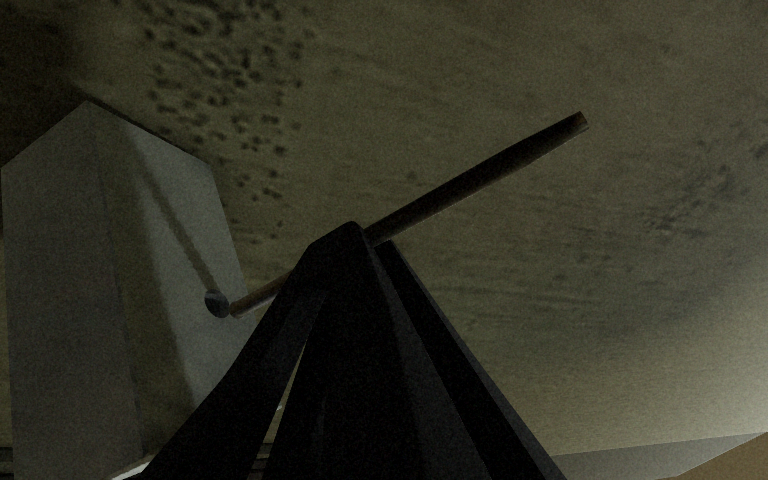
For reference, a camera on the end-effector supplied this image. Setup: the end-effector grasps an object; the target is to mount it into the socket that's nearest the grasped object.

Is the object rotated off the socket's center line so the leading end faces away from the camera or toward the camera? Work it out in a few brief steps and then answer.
If it were straight, the object would be seen about 54° from end-on
It's seen about 40° from end-on
Its back end leans 54 - 40 = 14° toward the camera, so its leading end points away from the camera
Final answer: away
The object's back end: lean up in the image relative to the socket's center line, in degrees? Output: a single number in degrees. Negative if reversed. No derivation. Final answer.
0
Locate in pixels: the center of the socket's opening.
(217, 303)
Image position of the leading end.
(235, 311)
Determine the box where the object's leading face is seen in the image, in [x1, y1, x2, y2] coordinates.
[226, 302, 243, 320]
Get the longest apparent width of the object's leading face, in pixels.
19 px
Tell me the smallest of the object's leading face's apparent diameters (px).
16 px
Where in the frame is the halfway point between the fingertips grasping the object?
(349, 239)
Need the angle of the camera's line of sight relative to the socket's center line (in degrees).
53°
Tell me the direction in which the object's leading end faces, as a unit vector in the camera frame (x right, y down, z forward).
[-0.80, 0.43, 0.43]
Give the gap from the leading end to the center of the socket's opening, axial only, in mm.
3.1 mm
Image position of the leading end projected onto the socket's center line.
(225, 298)
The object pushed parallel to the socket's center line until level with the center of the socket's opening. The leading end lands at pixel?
(226, 316)
